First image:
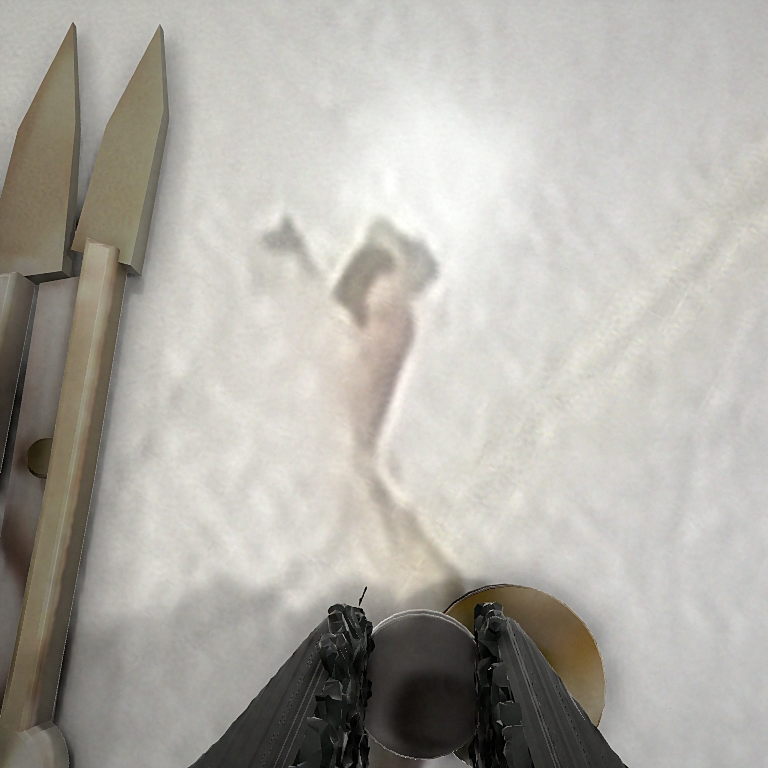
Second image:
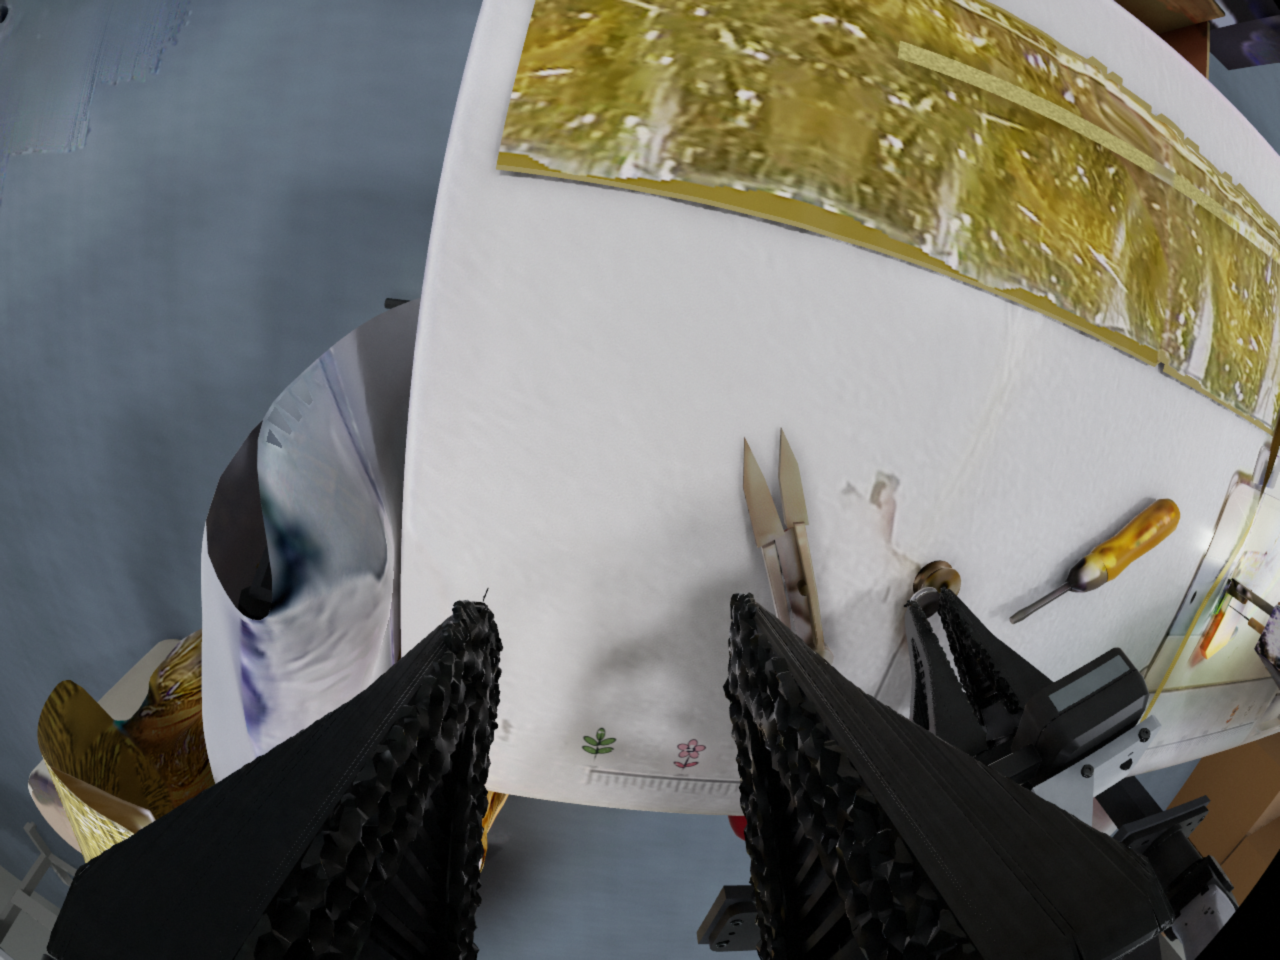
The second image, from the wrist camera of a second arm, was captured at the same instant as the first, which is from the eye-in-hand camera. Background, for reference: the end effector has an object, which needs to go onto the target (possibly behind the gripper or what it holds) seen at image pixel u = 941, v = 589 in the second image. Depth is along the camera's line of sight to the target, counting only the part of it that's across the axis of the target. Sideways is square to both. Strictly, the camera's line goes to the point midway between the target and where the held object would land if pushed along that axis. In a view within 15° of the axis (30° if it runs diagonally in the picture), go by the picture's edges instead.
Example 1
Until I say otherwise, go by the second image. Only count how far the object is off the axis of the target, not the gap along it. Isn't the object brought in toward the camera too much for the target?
Yes
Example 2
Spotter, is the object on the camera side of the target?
Yes
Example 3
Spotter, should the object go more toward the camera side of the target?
No
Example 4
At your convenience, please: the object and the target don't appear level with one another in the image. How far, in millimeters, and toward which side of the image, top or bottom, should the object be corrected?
Toward the top, 10.3 mm
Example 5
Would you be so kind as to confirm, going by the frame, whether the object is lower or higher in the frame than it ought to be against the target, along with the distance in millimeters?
Lower, 10.3 mm
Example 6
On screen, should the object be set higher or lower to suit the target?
higher
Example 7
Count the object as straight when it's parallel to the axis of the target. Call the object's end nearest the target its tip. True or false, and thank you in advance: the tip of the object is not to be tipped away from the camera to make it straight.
False
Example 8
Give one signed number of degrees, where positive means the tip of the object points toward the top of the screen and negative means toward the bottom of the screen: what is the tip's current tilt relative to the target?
3
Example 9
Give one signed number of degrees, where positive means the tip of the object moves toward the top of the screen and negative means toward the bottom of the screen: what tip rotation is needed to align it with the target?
-3
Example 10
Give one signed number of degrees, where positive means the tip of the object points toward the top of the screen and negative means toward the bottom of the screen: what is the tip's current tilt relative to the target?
3
